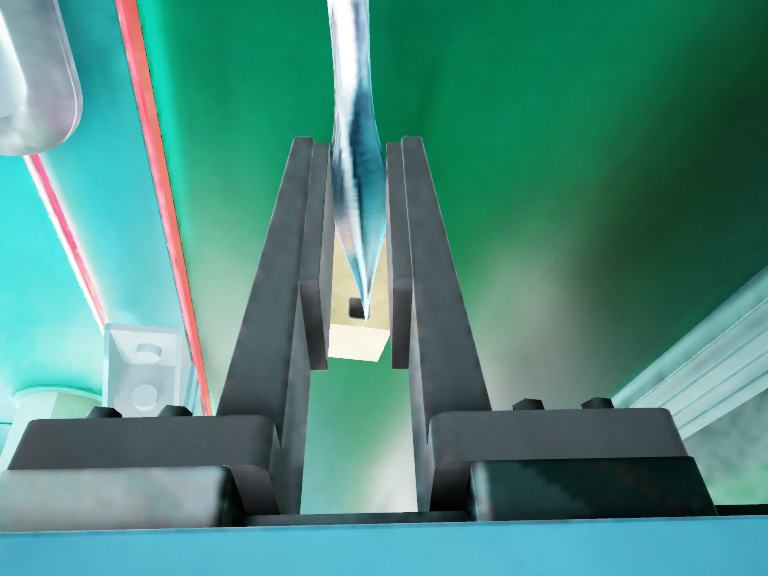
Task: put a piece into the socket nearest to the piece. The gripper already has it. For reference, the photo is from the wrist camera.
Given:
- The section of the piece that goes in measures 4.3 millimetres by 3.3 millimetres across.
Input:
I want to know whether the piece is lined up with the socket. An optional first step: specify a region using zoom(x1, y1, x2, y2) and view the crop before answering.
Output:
zoom(280, 260, 440, 420)
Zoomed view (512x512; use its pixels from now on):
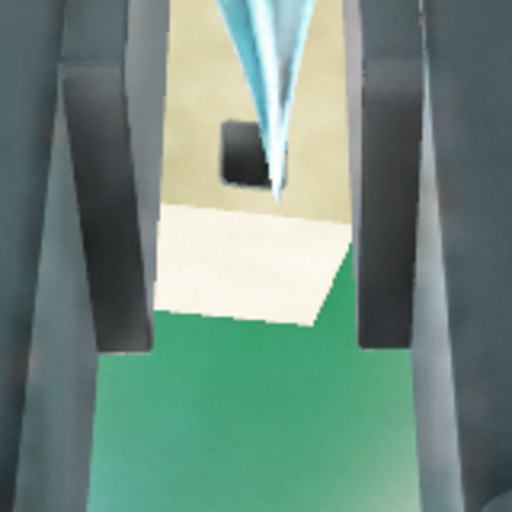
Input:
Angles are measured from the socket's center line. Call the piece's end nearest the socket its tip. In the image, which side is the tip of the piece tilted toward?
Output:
Right
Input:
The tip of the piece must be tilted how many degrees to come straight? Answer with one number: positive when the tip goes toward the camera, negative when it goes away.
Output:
+4°
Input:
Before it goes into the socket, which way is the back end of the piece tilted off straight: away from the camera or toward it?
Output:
The back end is tilted 4° toward the camera.
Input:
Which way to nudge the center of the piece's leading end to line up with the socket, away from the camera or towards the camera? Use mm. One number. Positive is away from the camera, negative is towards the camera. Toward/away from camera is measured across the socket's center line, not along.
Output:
7.7
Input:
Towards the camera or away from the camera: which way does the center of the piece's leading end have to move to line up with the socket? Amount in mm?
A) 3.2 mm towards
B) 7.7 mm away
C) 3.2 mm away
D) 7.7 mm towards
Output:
B
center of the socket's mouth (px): (253, 155)
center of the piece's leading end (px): (275, 188)
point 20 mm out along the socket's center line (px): (293, 38)
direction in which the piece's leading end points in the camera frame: [0.00, 0.55, 0.83]
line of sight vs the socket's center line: 33 degrees
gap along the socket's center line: 7.8 mm
